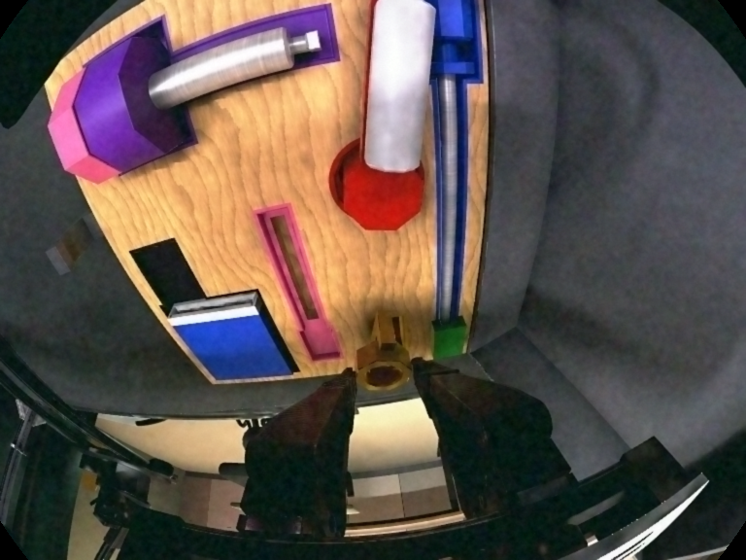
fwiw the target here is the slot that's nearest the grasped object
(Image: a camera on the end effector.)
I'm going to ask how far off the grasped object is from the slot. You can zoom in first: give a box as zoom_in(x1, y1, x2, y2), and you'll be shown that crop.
zoom_in(320, 280, 450, 410)
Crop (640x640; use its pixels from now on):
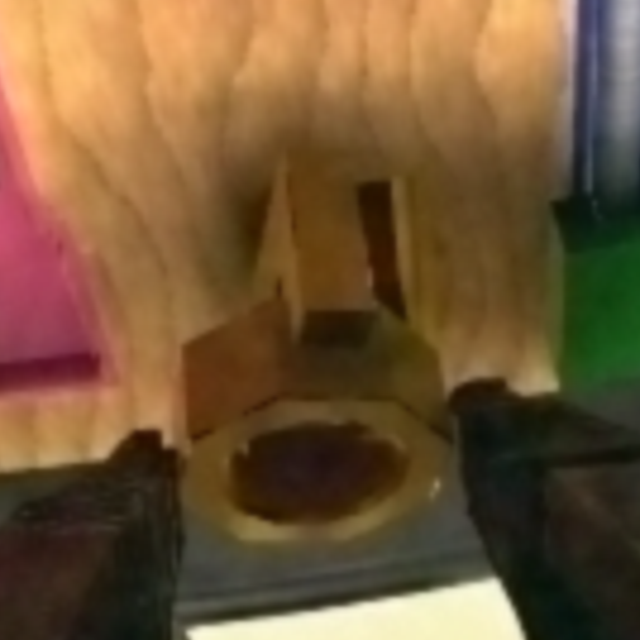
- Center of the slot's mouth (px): (377, 297)
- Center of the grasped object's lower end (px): (288, 262)
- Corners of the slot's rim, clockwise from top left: (320, 192), (410, 178), (425, 385), (349, 397)
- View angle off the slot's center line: 52°
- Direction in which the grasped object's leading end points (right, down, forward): [-0.08, -0.63, 0.78]
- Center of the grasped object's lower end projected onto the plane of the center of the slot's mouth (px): (287, 255)
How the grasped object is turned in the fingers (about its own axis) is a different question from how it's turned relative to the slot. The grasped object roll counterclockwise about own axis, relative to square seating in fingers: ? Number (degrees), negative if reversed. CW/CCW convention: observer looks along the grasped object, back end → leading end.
-12
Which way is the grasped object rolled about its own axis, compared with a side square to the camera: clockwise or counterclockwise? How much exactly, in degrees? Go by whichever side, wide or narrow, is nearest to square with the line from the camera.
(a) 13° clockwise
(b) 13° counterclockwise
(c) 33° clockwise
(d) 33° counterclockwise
a
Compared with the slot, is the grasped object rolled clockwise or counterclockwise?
Clockwise
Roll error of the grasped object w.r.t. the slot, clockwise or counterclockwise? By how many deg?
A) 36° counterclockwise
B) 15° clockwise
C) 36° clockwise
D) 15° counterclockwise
B
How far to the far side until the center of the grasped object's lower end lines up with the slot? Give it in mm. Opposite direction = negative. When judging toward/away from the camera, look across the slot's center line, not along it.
10.1
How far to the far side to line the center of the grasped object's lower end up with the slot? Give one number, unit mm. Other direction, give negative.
10.1
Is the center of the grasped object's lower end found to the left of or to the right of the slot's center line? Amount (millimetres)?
Left, 9.2 mm
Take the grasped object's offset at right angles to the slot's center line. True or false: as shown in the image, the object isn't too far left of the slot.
False
